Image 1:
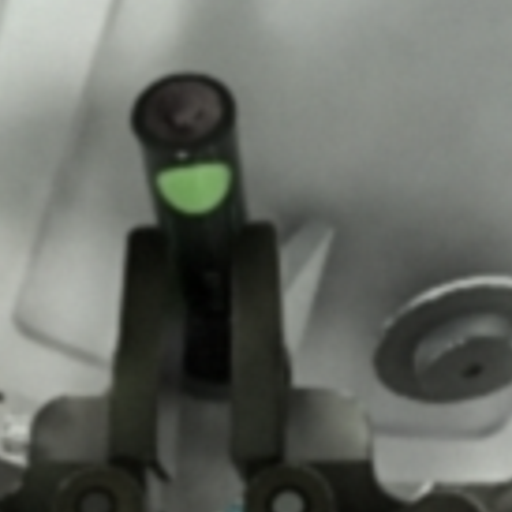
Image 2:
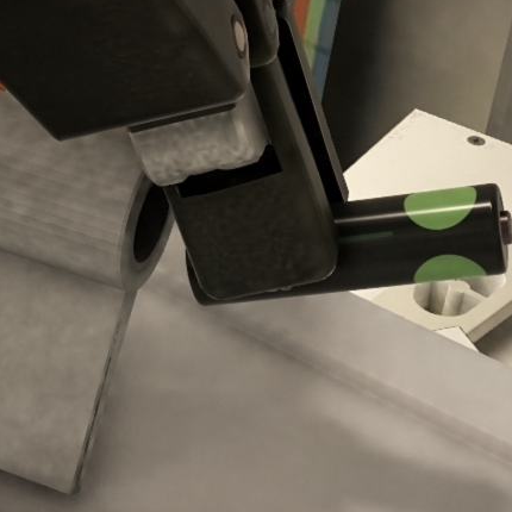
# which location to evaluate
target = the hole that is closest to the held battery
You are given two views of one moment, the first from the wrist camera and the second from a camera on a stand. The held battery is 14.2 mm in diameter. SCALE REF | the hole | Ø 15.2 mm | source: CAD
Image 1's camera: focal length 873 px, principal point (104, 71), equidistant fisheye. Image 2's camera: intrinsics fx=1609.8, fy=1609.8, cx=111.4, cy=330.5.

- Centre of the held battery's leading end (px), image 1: (215, 287)
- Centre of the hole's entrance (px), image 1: (214, 347)
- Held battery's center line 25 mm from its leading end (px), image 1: (201, 211)
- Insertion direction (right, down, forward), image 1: [-0.07, 0.87, 0.48]
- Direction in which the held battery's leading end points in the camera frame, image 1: [0.19, 0.67, 0.72]
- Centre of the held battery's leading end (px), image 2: (195, 264)
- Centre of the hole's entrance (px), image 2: (152, 218)
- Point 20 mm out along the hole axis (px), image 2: (268, 253)
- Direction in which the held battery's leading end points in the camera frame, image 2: [-0.94, 0.10, 0.32]
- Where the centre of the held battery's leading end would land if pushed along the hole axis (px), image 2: (152, 250)
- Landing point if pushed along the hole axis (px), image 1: (208, 317)
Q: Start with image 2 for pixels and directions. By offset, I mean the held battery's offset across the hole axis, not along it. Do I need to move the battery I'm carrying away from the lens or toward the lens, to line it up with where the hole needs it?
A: I need to move it toward the lens.
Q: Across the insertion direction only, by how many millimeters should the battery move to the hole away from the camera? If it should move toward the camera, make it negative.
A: -5.3 mm
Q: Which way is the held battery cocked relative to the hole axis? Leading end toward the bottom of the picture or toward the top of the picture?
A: Down
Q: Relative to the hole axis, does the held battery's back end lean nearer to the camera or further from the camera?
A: Nearer
